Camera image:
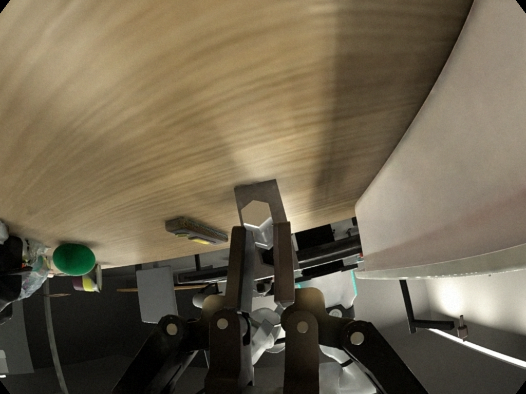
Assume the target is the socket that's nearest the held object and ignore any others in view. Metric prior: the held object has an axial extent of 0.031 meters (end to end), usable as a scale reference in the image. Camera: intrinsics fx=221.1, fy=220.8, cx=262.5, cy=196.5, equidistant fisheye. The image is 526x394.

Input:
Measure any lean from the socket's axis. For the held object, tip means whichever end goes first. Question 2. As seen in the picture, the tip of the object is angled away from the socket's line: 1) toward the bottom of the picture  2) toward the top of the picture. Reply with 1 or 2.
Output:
1
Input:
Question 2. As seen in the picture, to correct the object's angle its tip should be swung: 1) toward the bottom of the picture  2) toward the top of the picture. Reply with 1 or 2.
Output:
2
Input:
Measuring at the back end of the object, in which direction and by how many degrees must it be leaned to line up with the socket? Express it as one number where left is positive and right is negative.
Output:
-6°
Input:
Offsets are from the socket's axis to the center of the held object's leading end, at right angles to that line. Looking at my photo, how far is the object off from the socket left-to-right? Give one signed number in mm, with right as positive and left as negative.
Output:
-2 mm
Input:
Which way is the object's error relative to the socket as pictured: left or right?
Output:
Left
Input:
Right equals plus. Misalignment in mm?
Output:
-2 mm
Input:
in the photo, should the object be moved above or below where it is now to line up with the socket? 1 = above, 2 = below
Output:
2
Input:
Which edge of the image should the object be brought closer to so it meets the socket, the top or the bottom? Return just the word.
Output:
bottom
